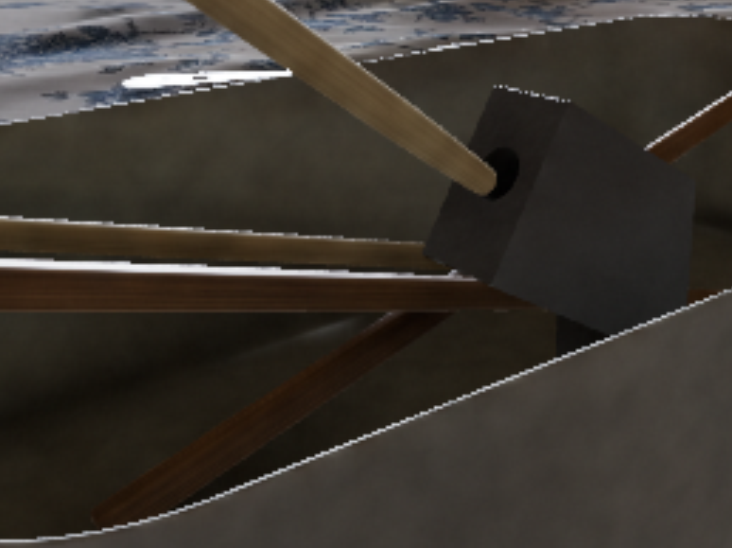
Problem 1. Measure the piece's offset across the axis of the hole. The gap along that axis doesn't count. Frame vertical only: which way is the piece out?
Toward the bottom
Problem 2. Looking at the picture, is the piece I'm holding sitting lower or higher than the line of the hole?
lower
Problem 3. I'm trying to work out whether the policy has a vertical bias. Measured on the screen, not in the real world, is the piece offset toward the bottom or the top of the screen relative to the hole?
Bottom
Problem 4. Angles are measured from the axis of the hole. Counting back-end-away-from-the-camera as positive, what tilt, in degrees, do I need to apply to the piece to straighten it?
3 degrees
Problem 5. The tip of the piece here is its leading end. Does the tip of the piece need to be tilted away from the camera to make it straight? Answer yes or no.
no
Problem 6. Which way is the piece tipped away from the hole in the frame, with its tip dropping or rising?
dropping
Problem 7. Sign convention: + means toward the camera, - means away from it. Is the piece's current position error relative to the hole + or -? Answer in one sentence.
The error is +.
